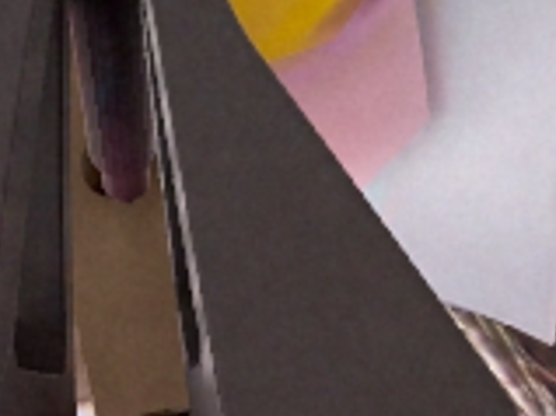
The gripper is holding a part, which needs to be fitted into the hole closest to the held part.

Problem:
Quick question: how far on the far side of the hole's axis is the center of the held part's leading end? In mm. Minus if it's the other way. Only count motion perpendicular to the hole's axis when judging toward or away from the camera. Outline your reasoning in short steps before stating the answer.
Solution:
Leading end at (128, 201), hole at (114, 165)
Gap along the axis ≈ 0.2 mm
Pushed straight in, it lands at (128, 201)
Its miss has a component of 36.1 px to the near side
Scale that way ≈ 4.78 px/mm
Offset = 36.1 / 4.78 = 7.6 mm
=> -7.6

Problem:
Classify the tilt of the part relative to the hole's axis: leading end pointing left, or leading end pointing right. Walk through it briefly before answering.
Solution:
Leading end at (128, 201)
50 mm back along its center line: (109, 22)
If it were straight, that would be at (131, 88)
The difference has a component of 22.6 px left
At about 7.02 px/mm, that's 22.6 / 7.02 = 3.2 mm
Its tail end leans asin(3.2 / 50) = 4° that way, so its leading end points right
=> Right

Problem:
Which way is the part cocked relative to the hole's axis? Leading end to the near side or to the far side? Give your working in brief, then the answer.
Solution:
If it were straight, the part would be seen about 18° from end-on
It's seen about 32° from end-on
Its tail end leans 32 - 18 = 14° to the far side, so its leading end points to the near side
=> Near side

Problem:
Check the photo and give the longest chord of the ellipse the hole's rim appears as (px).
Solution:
69 px

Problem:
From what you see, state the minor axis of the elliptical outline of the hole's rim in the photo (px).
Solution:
64 px

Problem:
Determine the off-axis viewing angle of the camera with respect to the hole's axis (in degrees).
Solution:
21 degrees
